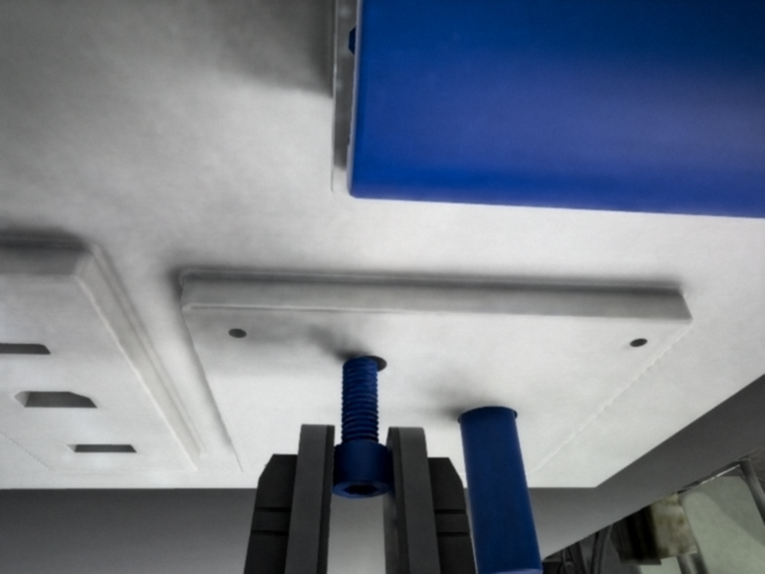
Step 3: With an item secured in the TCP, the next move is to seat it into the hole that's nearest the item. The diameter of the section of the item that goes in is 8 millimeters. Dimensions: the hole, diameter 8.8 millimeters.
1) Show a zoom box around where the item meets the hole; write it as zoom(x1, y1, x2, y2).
zoom(300, 300, 520, 520)
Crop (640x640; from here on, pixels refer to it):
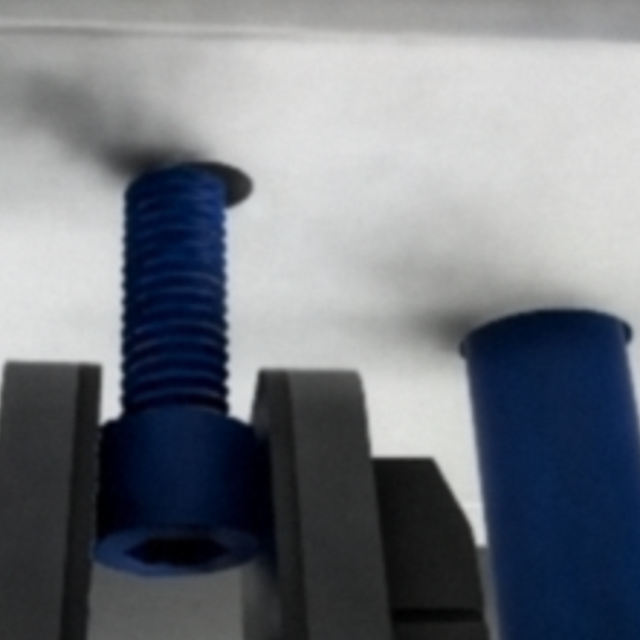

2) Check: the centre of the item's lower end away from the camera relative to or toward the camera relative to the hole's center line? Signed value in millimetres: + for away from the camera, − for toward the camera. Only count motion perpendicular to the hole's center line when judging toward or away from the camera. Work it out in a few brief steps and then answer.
Leading end at [174, 189], hole at [197, 188]
Gap along the axis ≈ 1.6 mm
Pushed straight in, it lands at [174, 172]
Its miss has a component of 17.2 px toward the camera
Scale that way ≈ 5.78 px/mm
Offset = 17.2 / 5.78 = 3.0 mm
Answer: -3.0

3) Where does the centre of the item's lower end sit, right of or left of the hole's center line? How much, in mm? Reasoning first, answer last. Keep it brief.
Leading end at [174, 189], hole at [197, 188]
Gap along the axis ≈ 1.6 mm
Pushed straight in, it lands at [174, 172]
Its miss has a component of 22.7 px left
Scale that way ≈ 12.26 px/mm
Offset = 22.7 / 12.26 = 1.9 mm
Answer: left, 1.9 mm

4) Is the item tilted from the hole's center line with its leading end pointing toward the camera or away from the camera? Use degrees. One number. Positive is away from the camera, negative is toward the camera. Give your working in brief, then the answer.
If it were straight, the item would be seen about 62° from end-on
It's seen about 62° from end-on
Its back end leans 62 - 62 = 0°
Answer: 0
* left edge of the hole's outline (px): [142, 189]
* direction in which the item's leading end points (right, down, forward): [-0.03, -0.80, 0.59]
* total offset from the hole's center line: 3.5 mm
